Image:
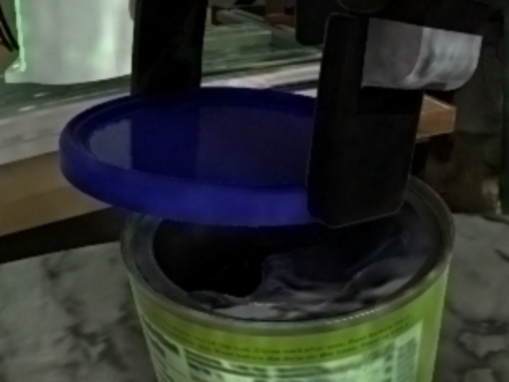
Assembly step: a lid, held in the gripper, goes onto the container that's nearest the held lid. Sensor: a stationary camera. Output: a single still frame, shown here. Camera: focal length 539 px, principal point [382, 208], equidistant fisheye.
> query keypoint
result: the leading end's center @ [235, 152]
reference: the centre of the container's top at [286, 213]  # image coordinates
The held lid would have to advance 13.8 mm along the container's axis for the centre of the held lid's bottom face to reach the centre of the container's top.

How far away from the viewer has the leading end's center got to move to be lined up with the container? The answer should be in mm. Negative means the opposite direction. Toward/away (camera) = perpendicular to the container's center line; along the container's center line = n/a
-8.3
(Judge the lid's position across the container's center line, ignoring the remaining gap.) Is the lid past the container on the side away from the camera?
Yes
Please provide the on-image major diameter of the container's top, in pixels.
335
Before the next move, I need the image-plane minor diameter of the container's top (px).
176
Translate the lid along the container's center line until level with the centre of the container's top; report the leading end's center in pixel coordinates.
[239, 201]
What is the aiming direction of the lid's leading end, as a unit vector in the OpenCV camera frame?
[-0.14, 0.91, 0.39]
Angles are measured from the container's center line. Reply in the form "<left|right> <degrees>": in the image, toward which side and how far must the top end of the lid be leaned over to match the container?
left 6
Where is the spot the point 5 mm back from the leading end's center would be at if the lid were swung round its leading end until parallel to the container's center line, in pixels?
[234, 133]
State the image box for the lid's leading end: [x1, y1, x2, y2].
[59, 110, 409, 229]
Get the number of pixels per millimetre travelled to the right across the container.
4.0
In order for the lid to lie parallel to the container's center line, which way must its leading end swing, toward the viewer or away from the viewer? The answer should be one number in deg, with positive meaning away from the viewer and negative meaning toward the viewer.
5
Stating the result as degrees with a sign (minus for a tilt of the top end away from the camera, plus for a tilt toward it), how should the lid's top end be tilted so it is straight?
+5°
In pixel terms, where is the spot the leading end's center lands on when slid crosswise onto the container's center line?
[284, 162]
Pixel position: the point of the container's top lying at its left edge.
[121, 225]
